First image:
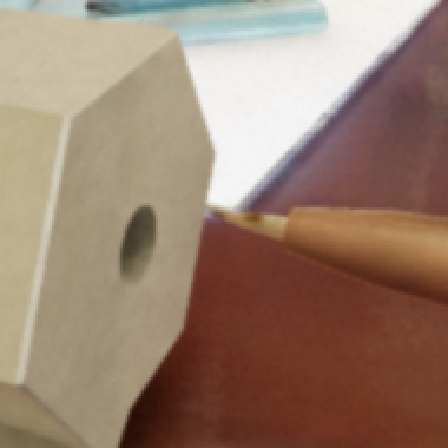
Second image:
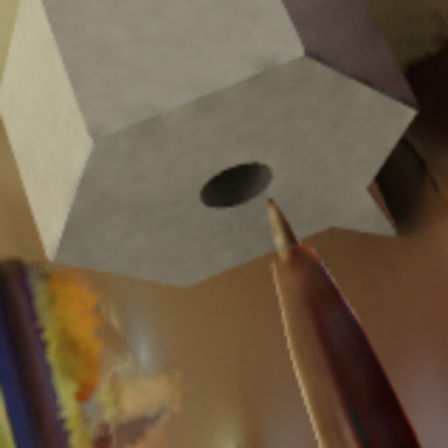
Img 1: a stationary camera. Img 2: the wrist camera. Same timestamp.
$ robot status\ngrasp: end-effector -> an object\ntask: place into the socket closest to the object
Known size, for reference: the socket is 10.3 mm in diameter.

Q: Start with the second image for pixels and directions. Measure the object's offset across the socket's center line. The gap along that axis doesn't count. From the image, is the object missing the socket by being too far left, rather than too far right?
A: No
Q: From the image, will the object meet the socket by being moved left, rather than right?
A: Yes
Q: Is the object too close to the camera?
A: Yes.
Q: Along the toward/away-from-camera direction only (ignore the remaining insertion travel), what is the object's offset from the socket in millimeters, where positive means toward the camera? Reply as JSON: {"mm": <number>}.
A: {"mm": 7.9}
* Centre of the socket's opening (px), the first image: (138, 245)
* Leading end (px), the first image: (225, 216)
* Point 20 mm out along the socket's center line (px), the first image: (299, 282)
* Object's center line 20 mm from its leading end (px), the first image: (386, 249)
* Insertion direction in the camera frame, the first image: [-0.91, -0.18, 0.37]
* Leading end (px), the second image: (269, 200)
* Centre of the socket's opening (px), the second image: (236, 186)
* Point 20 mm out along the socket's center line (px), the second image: (290, 316)
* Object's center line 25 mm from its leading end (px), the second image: (342, 380)
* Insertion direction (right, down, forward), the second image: [-0.37, -0.84, 0.40]
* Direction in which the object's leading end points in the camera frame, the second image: [-0.36, -0.84, 0.40]
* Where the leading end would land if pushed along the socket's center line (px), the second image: (247, 148)
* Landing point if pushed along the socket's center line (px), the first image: (166, 204)
